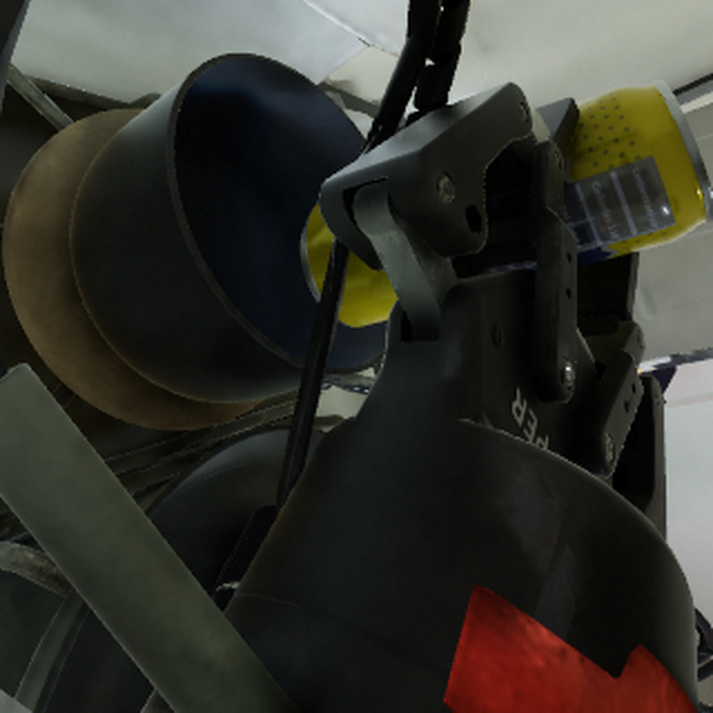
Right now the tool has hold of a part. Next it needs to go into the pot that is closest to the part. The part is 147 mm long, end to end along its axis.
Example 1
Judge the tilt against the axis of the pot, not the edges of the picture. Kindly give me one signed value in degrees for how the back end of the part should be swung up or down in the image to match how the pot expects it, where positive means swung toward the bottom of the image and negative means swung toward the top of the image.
-5°
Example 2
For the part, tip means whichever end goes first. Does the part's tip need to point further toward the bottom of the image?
Yes
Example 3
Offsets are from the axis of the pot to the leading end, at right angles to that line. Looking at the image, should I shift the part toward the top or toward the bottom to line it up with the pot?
Shift it toward the top of the image.
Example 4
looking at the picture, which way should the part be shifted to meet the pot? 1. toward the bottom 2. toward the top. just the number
2
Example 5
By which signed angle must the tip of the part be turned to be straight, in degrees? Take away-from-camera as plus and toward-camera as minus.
+5°
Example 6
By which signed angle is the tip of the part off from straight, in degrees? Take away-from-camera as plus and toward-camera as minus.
-5°
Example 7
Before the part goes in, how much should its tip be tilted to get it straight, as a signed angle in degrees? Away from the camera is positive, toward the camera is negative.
+5°
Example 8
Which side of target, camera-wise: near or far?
Near.
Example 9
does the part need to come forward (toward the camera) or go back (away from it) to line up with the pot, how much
back, 26 mm
